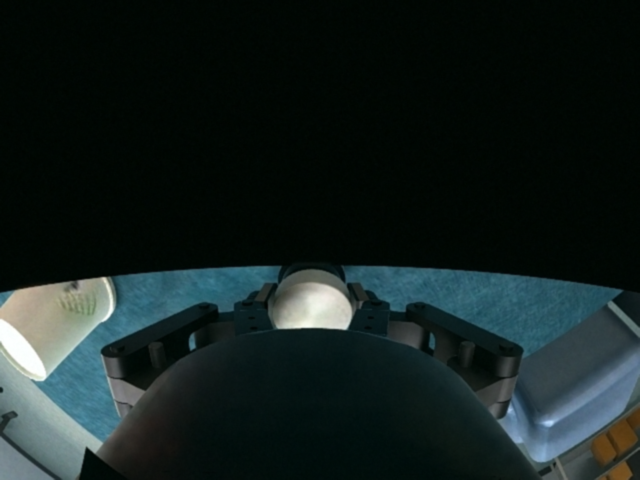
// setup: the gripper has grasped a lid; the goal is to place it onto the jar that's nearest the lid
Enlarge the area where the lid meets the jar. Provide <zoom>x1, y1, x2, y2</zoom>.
<zoom>260, 230, 370, 340</zoom>
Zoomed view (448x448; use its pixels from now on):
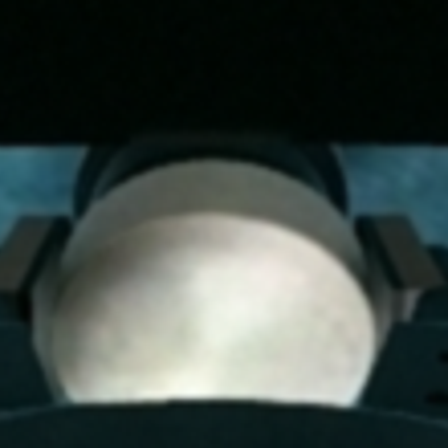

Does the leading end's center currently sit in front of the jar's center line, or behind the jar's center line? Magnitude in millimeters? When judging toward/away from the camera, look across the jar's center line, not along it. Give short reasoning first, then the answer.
Leading end at (213, 289), jar at (209, 263)
Gap along the axis ≈ 8.8 mm
Pushed straight on, it lands at (213, 251)
Its miss has a component of 12.1 px toward the viewer
Scale that way ≈ 6.04 px/mm
Offset = 12.1 / 6.04 = 2.0 mm
Answer: in front, 2.0 mm

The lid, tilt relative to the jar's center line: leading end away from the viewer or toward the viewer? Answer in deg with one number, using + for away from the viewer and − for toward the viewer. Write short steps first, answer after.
Leading end at (213, 289)
10 mm back along its center line: (213, 338)
If it were straight, that would be at (212, 336)
The difference has a component of 1.1 px away from the viewer
At about 6.34 px/mm, that's 1.1 / 6.34 = 0.2 mm
Its rear end leans asin(0.2 / 10) = 1° that way, so its leading end points toward the viewer
Answer: -1
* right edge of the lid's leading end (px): (367, 290)
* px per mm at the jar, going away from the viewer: 6.0
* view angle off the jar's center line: 35°
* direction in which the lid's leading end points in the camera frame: [-0.02, -0.44, 0.90]
